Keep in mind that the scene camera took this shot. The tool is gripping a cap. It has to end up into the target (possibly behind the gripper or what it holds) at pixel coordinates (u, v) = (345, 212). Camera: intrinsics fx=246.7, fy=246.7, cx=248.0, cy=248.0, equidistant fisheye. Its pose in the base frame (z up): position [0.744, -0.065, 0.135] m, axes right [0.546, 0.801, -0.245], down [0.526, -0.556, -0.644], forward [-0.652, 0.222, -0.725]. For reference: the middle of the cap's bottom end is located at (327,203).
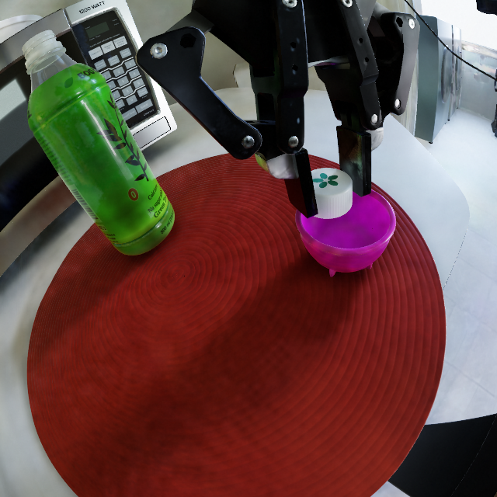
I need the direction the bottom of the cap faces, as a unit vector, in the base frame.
[0.02, -0.02, -1.00]
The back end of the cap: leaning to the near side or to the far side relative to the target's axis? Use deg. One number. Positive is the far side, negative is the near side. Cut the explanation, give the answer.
1.6
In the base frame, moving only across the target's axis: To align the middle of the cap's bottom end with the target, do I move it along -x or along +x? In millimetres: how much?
+x, 12 mm
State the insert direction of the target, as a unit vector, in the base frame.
[0.00, 0.00, -1.00]
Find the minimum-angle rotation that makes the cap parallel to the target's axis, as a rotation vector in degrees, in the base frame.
[1, 1, 0]
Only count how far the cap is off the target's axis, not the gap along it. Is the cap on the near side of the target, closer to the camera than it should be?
No
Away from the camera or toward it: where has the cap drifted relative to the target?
Away from it
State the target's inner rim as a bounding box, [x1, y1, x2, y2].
[300, 185, 391, 247]
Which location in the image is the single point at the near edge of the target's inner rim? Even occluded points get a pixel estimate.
(346,248)
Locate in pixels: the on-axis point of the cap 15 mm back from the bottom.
(326,181)
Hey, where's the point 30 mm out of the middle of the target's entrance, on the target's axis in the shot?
(346,167)
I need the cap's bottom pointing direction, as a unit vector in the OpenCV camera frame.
[0.24, 0.66, 0.71]
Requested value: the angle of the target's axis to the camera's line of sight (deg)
48.4°
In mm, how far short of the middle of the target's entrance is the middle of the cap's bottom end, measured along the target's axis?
2 mm
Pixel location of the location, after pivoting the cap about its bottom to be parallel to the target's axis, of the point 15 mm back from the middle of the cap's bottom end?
(326,182)
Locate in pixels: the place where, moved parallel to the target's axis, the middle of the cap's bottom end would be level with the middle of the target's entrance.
(327,205)
